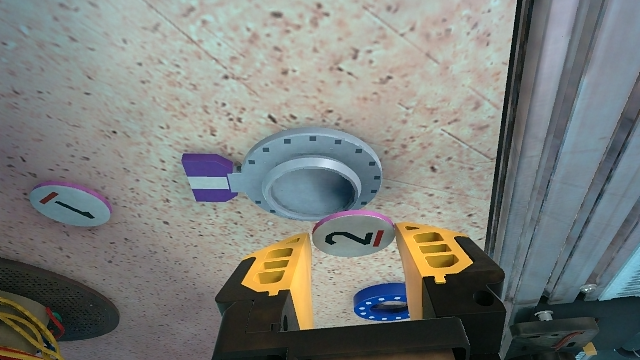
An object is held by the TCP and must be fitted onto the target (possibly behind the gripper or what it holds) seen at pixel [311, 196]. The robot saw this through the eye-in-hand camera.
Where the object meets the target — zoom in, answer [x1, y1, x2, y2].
[220, 40, 500, 320]
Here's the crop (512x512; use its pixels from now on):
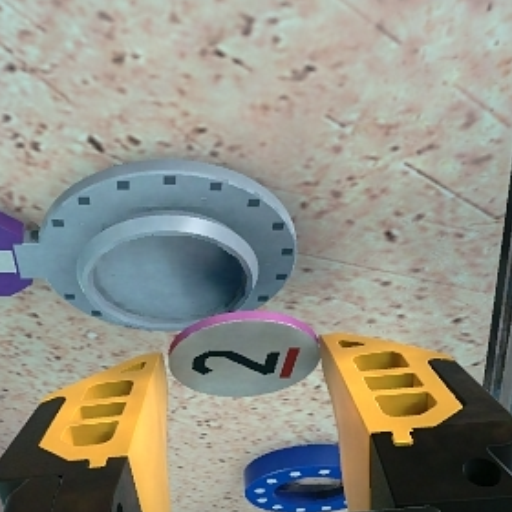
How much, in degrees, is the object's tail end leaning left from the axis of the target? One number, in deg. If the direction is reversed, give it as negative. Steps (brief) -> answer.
Leading end at (243, 351)
10 mm back along its center line: (246, 385)
If it were straight, that would be at (245, 385)
The difference has a component of 0.7 px right
At about 3.88 px/mm, that's 0.7 / 3.88 = 0.2 mm
Its tail end leans asin(0.2 / 10) = 1° that way, so its leading end points left
Answer: -1
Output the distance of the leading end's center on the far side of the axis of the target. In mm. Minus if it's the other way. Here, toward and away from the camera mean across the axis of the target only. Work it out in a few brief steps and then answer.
Leading end at (243, 351), target at (167, 285)
Gap along the axis ≈ 16.5 mm
Pushed straight on, it lands at (239, 300)
Its miss has a component of 17.3 px to the far side
Scale that way ≈ 2.08 px/mm
Offset = 17.3 / 2.08 = 8.3 mm
Answer: 8.3
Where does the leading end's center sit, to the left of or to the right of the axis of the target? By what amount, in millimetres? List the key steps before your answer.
Leading end at (243, 351), target at (167, 285)
Gap along the axis ≈ 16.5 mm
Pushed straight on, it lands at (239, 300)
Its miss has a component of 71.3 px right
Scale that way ≈ 3.61 px/mm
Offset = 71.3 / 3.61 = 19.8 mm
Answer: right, 19.8 mm
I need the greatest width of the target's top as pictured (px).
175 px
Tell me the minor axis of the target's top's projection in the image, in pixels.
102 px
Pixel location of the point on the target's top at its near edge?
(161, 229)
